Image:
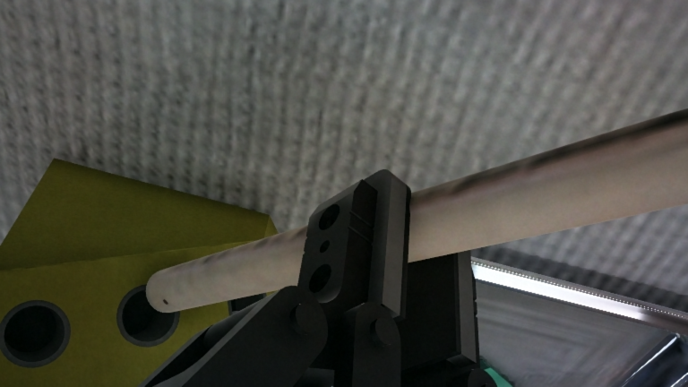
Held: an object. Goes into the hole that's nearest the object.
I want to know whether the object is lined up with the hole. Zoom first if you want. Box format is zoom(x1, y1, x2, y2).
zoom(80, 200, 250, 370)
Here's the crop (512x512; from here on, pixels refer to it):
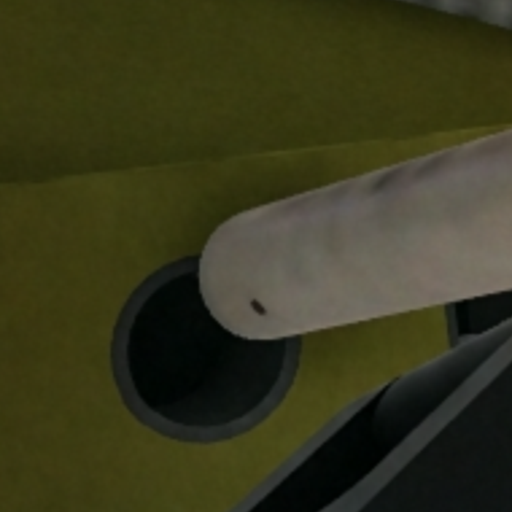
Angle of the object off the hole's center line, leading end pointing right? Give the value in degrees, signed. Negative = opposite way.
-14.7
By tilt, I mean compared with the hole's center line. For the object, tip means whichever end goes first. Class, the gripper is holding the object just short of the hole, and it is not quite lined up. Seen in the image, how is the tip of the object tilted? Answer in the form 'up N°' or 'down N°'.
down 7.5°
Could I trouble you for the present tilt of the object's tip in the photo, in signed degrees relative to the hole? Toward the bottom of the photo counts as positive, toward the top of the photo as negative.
+7.5°
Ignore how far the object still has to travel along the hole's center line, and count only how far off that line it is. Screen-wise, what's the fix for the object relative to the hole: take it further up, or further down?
Take it further down on the screen.
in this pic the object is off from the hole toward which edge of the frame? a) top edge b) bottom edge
a
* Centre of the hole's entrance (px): (207, 348)
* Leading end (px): (251, 277)
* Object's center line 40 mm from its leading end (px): (428, 230)
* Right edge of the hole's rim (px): (285, 346)
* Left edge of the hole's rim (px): (126, 349)
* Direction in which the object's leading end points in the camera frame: [-0.66, 0.23, 0.72]
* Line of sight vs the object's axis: 27.8 degrees
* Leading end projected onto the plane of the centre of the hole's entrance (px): (244, 276)
